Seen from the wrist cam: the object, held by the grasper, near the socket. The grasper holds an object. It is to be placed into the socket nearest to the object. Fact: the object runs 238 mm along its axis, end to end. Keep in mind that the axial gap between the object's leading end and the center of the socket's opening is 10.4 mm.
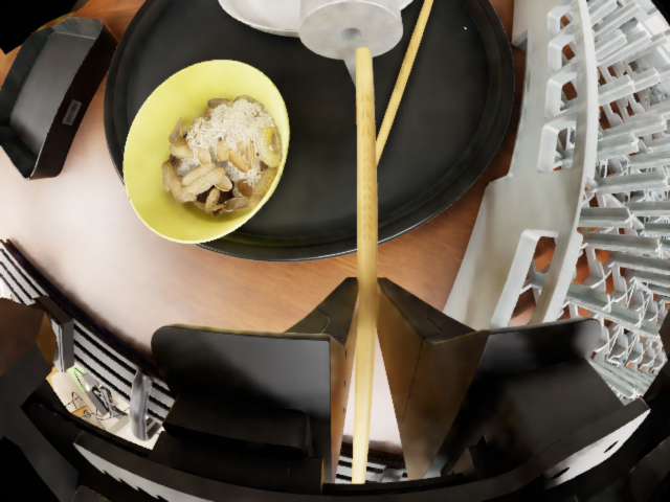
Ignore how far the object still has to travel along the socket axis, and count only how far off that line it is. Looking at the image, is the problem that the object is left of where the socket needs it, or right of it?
It's right of it.
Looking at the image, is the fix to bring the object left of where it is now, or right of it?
The fix is to bring it left.
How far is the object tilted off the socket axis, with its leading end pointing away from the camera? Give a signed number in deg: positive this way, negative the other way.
6
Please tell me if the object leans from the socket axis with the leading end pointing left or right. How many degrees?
Right, 1 deg
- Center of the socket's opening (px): (351,34)
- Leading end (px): (363,50)
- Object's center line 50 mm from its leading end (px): (366,146)
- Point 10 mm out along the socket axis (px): (351,50)
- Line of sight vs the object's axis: 49 deg
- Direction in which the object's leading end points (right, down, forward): [0.01, -1.00, 0.01]
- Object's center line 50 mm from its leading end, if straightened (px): (367,150)
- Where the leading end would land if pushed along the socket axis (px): (361,34)
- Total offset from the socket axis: 0.5 cm
